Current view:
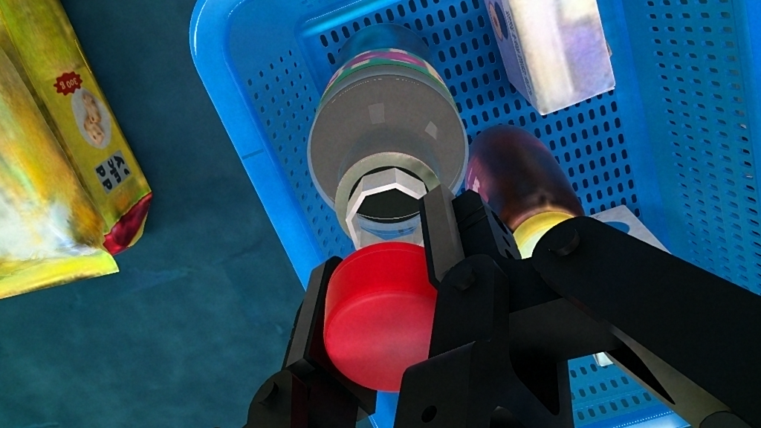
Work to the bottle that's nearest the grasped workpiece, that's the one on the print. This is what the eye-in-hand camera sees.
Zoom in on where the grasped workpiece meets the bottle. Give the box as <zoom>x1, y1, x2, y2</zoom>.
<zoom>210, 110, 490, 390</zoom>
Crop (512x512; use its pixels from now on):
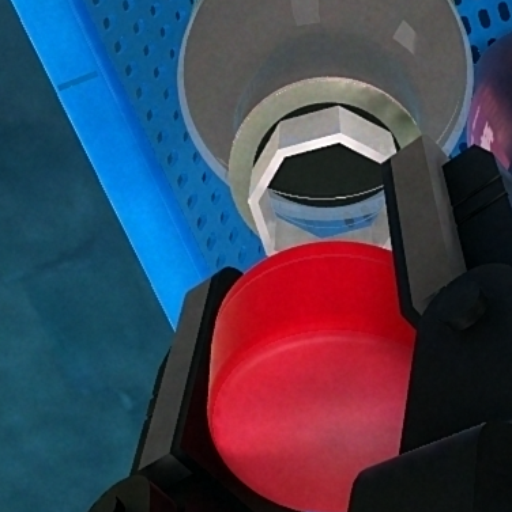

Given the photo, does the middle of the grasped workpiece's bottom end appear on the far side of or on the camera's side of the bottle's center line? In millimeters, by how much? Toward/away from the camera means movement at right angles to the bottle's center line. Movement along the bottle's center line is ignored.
far side, 1.5 mm

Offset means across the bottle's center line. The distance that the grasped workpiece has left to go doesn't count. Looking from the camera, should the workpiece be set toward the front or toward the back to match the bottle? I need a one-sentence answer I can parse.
It should be set toward the front.
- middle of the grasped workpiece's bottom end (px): [337, 342]
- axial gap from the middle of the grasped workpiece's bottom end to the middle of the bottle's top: 35.8 mm
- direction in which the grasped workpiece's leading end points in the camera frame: [0.03, -0.51, 0.86]
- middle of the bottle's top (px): [330, 209]

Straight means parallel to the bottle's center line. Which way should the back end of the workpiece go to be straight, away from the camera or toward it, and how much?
Toward the camera, 6 degrees.

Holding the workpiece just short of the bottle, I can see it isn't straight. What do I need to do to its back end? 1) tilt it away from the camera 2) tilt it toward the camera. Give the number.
2
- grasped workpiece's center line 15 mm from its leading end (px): [336, 426]
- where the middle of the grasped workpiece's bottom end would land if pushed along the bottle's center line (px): [332, 218]

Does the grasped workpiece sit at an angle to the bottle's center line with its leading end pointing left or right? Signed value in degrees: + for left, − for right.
-2

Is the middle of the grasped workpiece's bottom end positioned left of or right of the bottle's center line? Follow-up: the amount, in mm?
right, 0.3 mm

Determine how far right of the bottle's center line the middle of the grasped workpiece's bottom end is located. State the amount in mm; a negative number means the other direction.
0.3
